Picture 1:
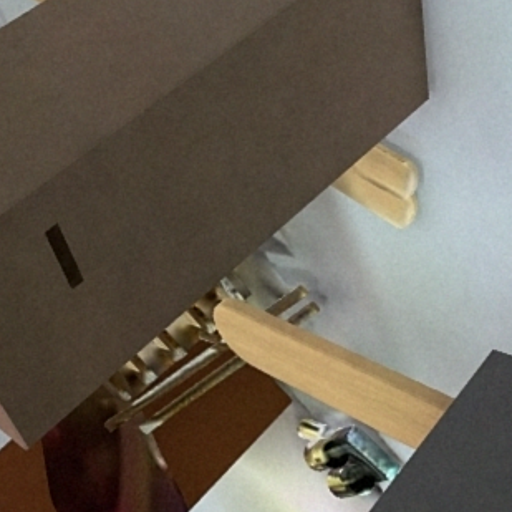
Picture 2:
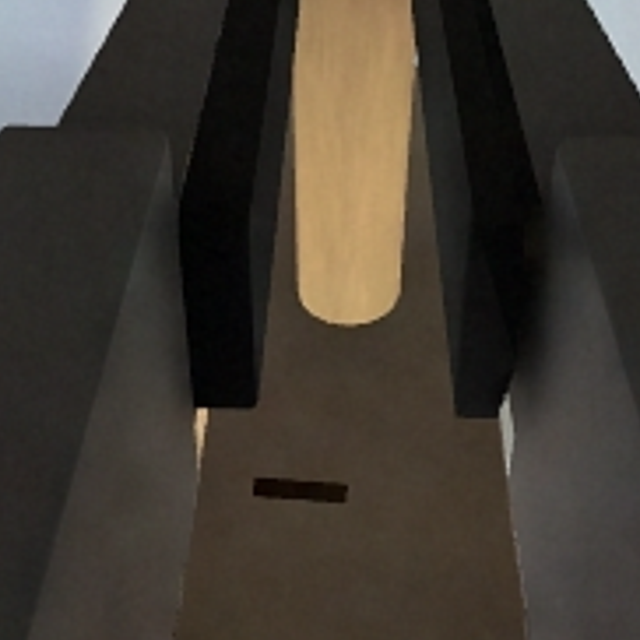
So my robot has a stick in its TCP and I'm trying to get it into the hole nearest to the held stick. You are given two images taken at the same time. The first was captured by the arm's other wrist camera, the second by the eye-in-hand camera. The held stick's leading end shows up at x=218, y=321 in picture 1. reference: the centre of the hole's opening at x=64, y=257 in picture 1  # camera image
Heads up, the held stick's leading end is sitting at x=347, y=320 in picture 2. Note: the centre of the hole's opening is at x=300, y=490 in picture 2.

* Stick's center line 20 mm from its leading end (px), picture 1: x=330, y=375
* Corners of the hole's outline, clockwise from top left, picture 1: x=44, y=232, x=57, y=222, x=84, y=280, x=71, y=290
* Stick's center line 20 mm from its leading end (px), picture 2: x=350, y=188
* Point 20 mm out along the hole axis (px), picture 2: x=313, y=391
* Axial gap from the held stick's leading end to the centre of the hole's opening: 26.1 mm
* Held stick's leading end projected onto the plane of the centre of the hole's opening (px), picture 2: x=326, y=452
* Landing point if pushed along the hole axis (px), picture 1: x=97, y=252
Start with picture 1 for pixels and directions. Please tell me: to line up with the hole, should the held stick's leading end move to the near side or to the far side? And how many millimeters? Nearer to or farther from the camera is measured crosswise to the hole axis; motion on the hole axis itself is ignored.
5.0 mm to the near side
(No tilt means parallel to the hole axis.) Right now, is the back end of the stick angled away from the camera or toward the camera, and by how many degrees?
Toward the camera, 4 degrees
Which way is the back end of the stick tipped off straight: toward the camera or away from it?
The back end is tipped toward the camera.
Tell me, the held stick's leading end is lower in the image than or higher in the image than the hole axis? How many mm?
3.0 mm higher
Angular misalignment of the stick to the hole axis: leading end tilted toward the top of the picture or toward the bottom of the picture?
Down
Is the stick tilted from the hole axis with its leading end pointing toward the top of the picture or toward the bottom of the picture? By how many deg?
3° down
